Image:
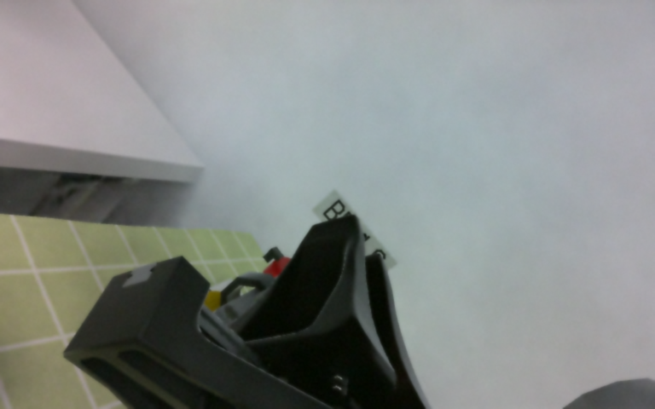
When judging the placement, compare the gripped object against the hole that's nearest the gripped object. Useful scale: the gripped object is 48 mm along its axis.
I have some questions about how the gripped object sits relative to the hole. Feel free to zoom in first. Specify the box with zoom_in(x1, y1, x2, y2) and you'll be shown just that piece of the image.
zoom_in(180, 250, 280, 350)
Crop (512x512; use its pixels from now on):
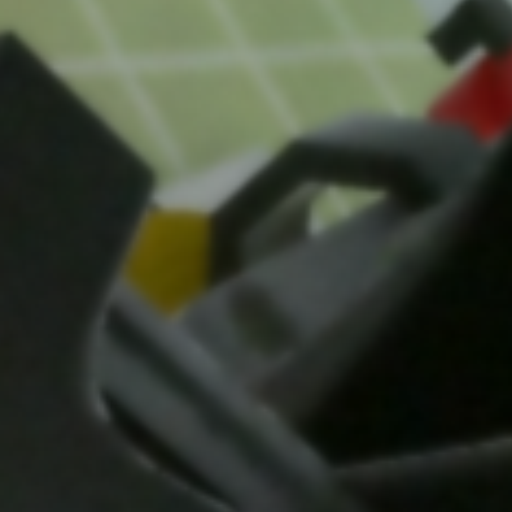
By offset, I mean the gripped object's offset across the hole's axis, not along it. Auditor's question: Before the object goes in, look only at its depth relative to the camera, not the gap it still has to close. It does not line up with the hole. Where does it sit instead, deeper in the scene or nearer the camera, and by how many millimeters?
Deeper in the scene, 2.3 mm
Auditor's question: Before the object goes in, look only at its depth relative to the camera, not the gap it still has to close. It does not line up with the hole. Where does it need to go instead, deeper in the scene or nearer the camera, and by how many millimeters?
Nearer the camera, 2.3 mm
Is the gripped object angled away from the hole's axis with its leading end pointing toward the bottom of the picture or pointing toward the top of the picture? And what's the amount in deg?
up, 14.9 degrees
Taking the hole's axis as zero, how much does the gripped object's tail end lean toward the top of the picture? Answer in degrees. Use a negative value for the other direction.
-14.9
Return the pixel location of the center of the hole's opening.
[264, 321]
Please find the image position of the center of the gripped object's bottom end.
[379, 266]
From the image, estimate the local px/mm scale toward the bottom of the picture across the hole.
12.2
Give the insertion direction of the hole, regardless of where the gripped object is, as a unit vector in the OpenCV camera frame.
[-0.72, 0.65, 0.25]
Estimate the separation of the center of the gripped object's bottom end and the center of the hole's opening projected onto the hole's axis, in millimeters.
10.0 mm
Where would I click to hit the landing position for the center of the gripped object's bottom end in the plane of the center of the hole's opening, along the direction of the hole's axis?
[297, 336]
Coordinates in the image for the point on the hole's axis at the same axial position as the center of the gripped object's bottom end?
[346, 249]
